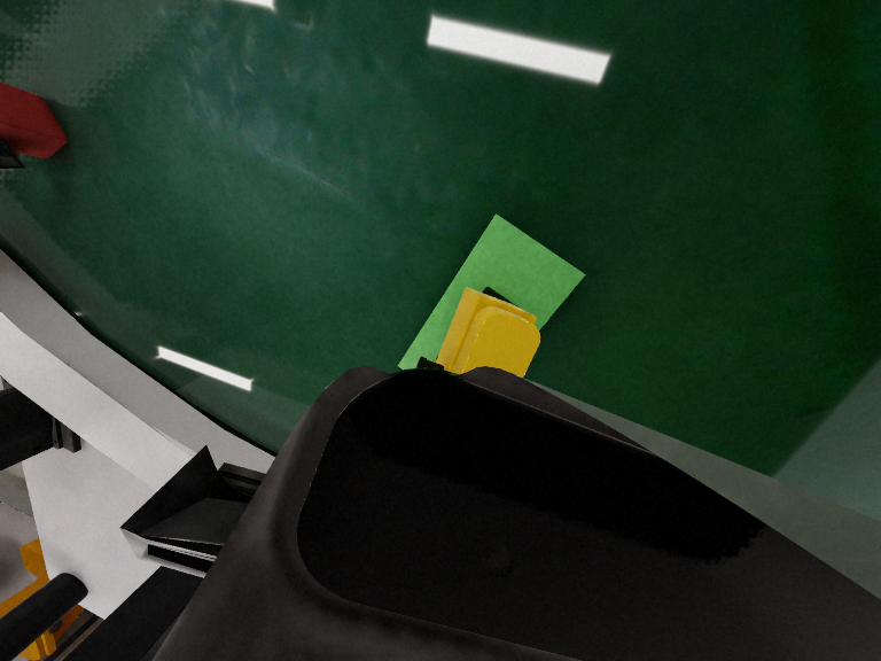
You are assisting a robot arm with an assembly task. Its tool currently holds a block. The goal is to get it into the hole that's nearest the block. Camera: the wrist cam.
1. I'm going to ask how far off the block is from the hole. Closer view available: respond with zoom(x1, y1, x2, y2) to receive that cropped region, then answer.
zoom(370, 240, 600, 470)
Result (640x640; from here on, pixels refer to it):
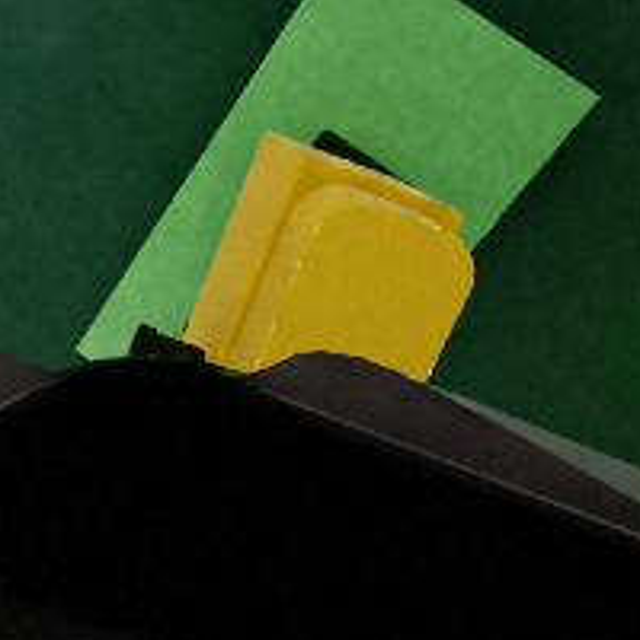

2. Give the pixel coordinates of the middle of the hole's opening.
(303, 283)

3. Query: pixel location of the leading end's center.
(276, 284)

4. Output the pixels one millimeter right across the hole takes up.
4.1

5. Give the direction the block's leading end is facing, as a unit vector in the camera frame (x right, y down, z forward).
[-0.06, -0.26, 0.96]

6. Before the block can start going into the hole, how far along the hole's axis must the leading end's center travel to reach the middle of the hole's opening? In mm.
Unclear from this far: about 1 to 20 mm. A closer look would settle it.

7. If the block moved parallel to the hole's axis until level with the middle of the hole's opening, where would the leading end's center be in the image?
(280, 267)

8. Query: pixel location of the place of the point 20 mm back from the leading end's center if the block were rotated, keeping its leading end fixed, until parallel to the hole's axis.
(269, 315)

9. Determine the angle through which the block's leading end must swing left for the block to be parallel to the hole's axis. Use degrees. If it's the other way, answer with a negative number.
-14

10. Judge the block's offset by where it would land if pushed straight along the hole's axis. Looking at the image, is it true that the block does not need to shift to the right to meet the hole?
No

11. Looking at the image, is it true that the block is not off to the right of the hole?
Yes

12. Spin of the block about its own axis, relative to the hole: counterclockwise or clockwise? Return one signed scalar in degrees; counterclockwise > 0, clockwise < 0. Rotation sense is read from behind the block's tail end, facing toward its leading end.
12

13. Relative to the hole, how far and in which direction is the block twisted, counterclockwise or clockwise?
It's twisted 12° counterclockwise.

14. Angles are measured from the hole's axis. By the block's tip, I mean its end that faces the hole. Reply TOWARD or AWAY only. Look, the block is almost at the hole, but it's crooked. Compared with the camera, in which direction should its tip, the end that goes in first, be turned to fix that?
TOWARD
